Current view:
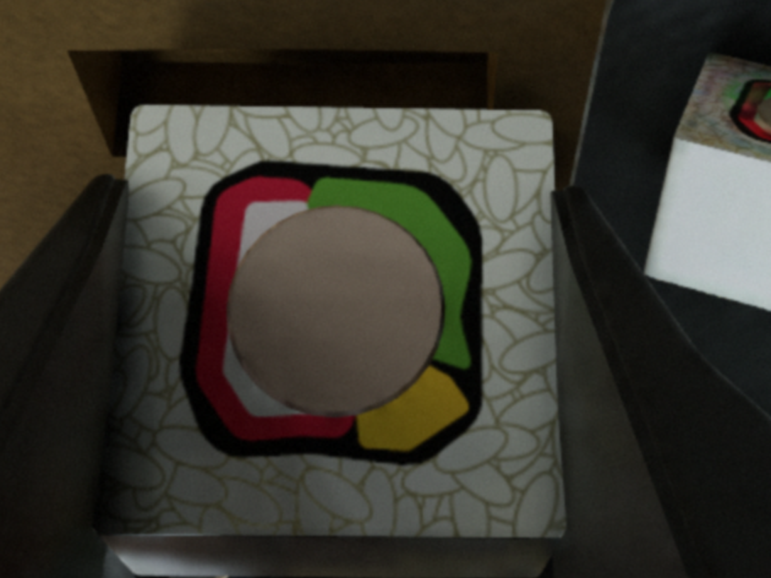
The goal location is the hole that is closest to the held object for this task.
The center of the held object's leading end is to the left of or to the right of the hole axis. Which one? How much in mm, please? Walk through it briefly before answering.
Leading end at (344, 153), hole at (291, 108)
Gap along the axis ≈ 5.4 mm
Pushed straight in, it lands at (346, 101)
Its miss has a component of 54.4 px right
Scale that way ≈ 10.47 px/mm
Offset = 54.4 / 10.47 = 5.2 mm
Answer: 5.2 mm right

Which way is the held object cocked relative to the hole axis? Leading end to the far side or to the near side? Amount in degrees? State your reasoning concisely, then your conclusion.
Leading end at (344, 153)
30 mm back along its center line: (335, 480)
If it were straight, that would be at (333, 478)
The difference has a component of 2.6 px to the far side
At about 2.79 px/mm, that's 2.6 / 2.79 = 0.9 mm
Its rear end leans asin(0.9 / 30) = 2° that way, so its leading end points to the near side
Answer: 2 degrees to the near side

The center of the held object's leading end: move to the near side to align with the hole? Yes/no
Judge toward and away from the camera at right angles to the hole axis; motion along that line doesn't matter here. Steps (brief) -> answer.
Leading end at (344, 153), hole at (291, 108)
Gap along the axis ≈ 5.4 mm
Pushed straight in, it lands at (346, 101)
Its miss has a component of 8.4 px to the near side
Scale that way ≈ 4.64 px/mm
Offset = 8.4 / 4.64 = 1.8 mm
Answer: no

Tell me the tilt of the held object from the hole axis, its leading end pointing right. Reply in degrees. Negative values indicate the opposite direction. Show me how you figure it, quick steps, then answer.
Leading end at (344, 153)
30 mm back along its center line: (335, 480)
If it were straight, that would be at (333, 478)
The difference has a component of 1.8 px right
At about 11.85 px/mm, that's 1.8 / 11.85 = 0.2 mm
Its rear end leans asin(0.2 / 30) = 0° that way
Answer: 0

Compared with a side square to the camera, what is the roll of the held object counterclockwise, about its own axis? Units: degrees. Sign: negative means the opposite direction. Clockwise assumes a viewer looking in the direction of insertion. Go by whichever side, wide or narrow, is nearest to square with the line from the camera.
2

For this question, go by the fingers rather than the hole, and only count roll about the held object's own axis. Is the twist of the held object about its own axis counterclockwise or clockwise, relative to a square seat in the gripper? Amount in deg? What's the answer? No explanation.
1 degree counterclockwise

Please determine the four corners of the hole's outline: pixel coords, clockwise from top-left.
(66, 48), (498, 50), (488, 160), (112, 158)

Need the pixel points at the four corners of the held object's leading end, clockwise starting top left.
(131, 104), (552, 109), (531, 197), (161, 192)

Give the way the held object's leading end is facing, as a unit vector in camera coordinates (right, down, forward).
[0.00, -0.89, 0.46]
